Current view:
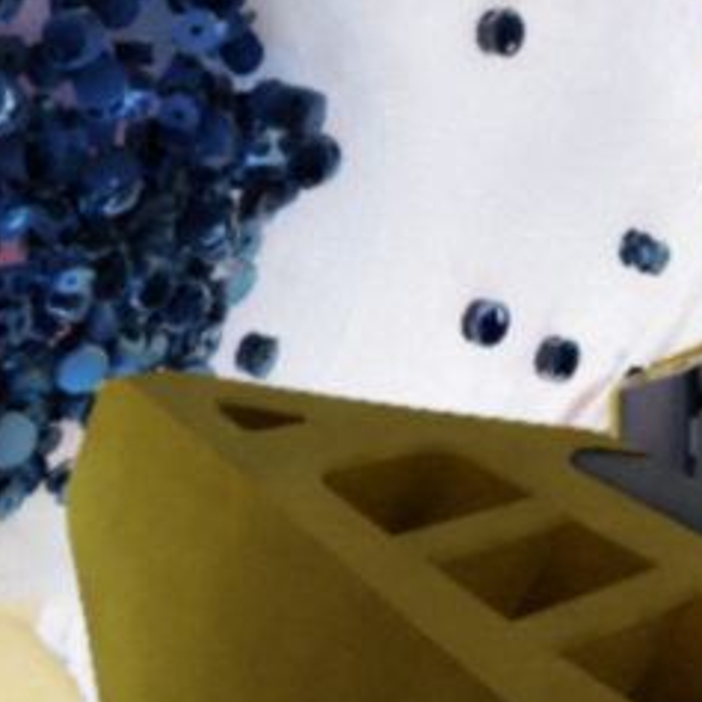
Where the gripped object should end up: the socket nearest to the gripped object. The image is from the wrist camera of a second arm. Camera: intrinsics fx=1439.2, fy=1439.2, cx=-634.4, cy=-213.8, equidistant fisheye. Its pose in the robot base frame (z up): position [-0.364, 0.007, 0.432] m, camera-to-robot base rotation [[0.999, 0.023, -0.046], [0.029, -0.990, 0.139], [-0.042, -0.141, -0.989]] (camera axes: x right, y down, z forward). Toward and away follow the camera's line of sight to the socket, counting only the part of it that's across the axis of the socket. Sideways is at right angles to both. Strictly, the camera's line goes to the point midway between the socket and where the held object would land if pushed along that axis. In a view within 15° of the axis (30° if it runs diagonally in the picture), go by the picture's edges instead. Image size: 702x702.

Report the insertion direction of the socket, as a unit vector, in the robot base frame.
[0.00, 0.00, -1.00]
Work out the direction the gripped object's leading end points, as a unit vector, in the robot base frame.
[0.10, -0.01, -1.00]
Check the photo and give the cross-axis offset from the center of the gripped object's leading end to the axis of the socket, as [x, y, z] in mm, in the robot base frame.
[-0.4, 1.6, 0.0]
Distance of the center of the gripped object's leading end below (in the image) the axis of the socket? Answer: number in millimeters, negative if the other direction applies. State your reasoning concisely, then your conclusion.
Leading end at [631, 385], socket at [566, 362]
Gap along the axis ≈ 35.4 mm
Pushed straight in, it lands at [566, 366]
Its miss has a component of 4.1 px toward the bottom of the picture
Scale that way ≈ 2.87 px/mm
Offset = 4.1 / 2.87 = 1.4 mm
=> 1.4
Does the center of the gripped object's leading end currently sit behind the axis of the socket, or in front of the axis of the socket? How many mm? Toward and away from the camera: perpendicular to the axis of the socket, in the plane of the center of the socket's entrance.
behind, 0.9 mm
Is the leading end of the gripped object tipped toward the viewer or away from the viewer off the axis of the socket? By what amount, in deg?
Can't tell exactly from this view: probably between 20° toward and 9° away. A closer look or another angle would help.
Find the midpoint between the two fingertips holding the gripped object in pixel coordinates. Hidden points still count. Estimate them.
[633, 386]
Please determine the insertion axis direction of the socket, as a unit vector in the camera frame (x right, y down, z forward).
[0.04, 0.14, 0.99]
